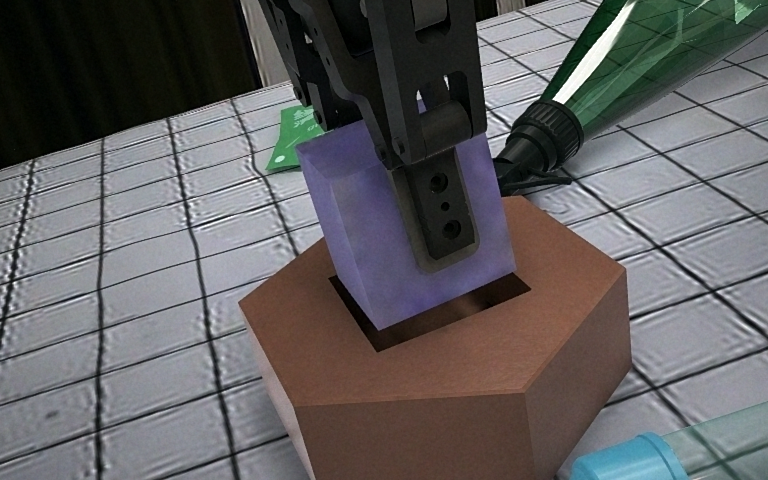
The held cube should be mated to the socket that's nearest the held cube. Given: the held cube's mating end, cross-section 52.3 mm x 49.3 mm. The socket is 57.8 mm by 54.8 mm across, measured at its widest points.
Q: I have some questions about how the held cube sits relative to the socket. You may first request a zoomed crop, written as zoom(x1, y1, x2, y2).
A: zoom(260, 100, 640, 480)
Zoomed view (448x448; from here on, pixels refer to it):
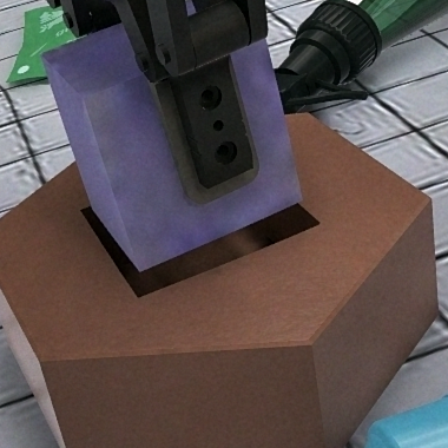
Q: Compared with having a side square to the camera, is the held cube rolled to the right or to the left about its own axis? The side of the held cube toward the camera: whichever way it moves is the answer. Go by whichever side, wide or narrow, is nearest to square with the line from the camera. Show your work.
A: Across its leading end, its midline runs from (112, 239) to (264, 173)
Square to the camera, that would run from (107, 229) to (272, 182)
So it's rolled about 16° to the right
Answer: right
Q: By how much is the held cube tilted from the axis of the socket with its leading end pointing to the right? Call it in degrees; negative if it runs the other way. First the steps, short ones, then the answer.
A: Leading end at (189, 205)
10 mm back along its center line: (181, 176)
If it were straight, that would be at (184, 177)
The difference has a component of 2.6 px to the left
At about 3.4 px/mm, that's 2.6 / 3.4 = 0.8 mm
Its rear end leans asin(0.8 / 10) = 5° that way, so its leading end points to the right
Answer: 5
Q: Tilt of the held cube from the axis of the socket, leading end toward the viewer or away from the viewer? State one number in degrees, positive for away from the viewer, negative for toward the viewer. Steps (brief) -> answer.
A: Leading end at (189, 205)
10 mm back along its center line: (181, 176)
If it were straight, that would be at (184, 177)
The difference has a component of 1.5 px away from the viewer
At about 1.71 px/mm, that's 1.5 / 1.71 = 0.9 mm
Its rear end leans asin(0.9 / 10) = 5° that way, so its leading end points toward the viewer
Answer: -5
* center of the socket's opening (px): (192, 217)
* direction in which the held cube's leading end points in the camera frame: [0.26, 0.87, 0.41]
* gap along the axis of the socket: 4.2 mm
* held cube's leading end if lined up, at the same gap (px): (189, 206)
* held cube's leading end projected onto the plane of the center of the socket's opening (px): (192, 217)
